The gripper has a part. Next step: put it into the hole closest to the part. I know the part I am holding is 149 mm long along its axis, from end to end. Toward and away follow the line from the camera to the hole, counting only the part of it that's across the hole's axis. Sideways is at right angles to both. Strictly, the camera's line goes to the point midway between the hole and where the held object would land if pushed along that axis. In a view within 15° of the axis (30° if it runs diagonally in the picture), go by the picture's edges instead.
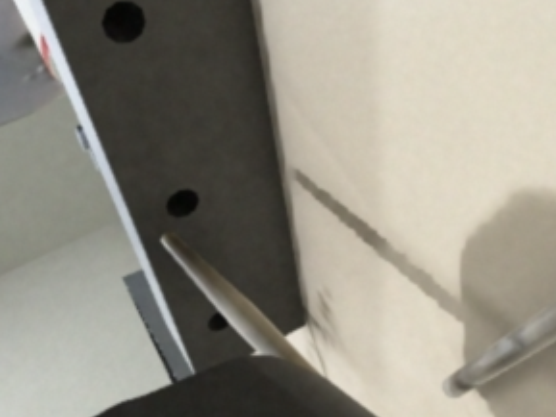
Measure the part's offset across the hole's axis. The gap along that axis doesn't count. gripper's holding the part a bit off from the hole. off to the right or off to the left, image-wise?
to the left

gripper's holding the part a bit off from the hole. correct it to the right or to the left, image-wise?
to the right

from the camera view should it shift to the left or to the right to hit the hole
to the right

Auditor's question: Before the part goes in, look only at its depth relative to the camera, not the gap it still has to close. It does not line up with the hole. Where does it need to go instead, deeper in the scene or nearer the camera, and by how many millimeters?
Nearer the camera, 3.9 mm

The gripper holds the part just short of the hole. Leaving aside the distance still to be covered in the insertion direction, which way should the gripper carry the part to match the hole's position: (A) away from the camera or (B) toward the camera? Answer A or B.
B

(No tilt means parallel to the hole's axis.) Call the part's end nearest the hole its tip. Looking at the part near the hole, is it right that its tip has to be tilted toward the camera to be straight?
Yes

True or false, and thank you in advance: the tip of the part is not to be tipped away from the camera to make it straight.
True

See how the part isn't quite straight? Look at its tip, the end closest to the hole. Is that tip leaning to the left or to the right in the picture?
Left

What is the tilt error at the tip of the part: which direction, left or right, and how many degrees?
Left, 7°
